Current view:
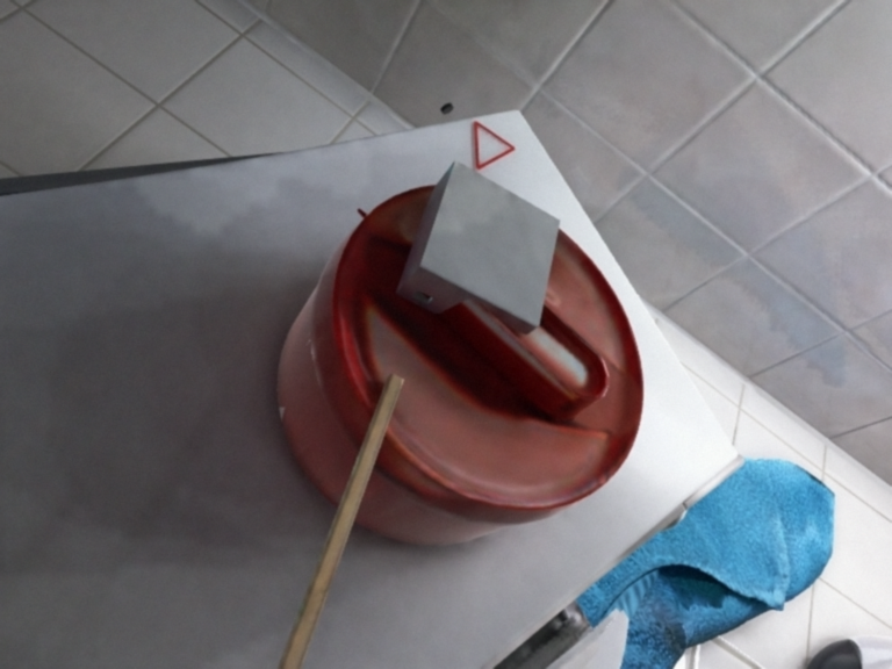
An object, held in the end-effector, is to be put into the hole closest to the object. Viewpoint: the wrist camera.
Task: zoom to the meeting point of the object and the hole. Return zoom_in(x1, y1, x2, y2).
zoom_in(270, 210, 530, 470)
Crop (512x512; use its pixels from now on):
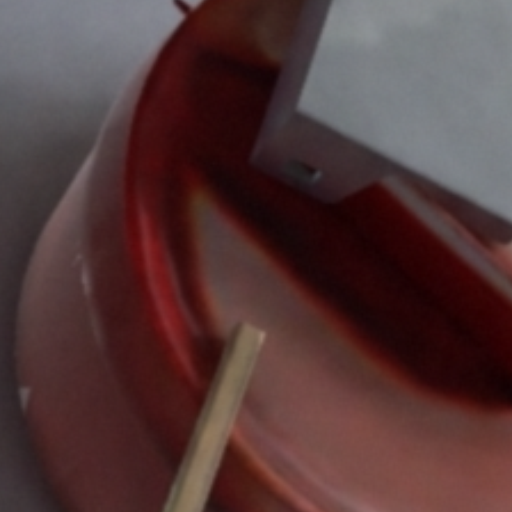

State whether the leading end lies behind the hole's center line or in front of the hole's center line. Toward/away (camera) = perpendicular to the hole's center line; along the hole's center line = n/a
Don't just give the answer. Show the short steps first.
Leading end at [248, 331], hole at [300, 171]
Gap along the axis ≈ 30.1 mm
Pushed straight in, it lands at [298, 177]
Its miss has a component of 6.6 px away from the viewer
Scale that way ≈ 3.56 px/mm
Offset = 6.6 / 3.56 = 1.9 mm
=> behind

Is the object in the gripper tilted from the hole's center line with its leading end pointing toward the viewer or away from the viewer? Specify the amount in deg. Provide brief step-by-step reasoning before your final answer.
If it were straight, the object would be seen about 61° from end-on
It's seen about 56° from end-on
Its rear end leans 61 - 56 = 5° toward the viewer, so its leading end points away from the viewer
=> away, 5°

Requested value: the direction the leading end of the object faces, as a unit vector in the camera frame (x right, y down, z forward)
[0.24, -0.74, 0.63]

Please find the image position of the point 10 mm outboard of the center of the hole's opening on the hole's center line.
[285, 220]

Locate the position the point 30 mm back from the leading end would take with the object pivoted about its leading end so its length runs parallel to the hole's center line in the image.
[191, 509]
